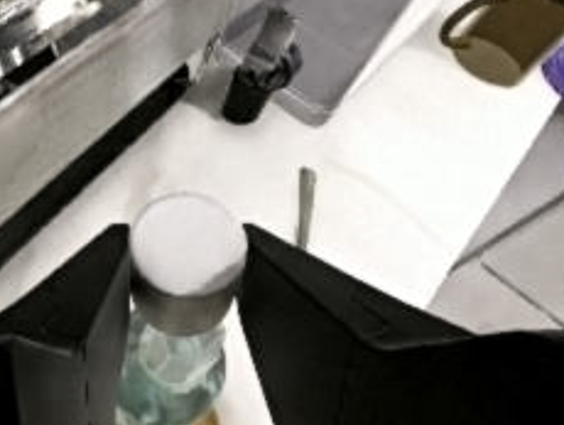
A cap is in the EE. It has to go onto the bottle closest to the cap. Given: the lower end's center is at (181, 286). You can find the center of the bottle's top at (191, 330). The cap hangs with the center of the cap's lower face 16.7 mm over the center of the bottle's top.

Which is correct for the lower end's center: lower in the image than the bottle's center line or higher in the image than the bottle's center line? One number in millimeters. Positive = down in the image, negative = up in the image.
-4.2
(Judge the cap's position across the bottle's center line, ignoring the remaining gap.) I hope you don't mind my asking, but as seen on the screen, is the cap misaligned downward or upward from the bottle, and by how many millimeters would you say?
Upward, 4.2 mm
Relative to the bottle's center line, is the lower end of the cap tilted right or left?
right
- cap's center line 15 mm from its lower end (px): (186, 255)
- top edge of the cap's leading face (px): (179, 240)
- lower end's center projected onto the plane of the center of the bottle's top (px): (167, 313)
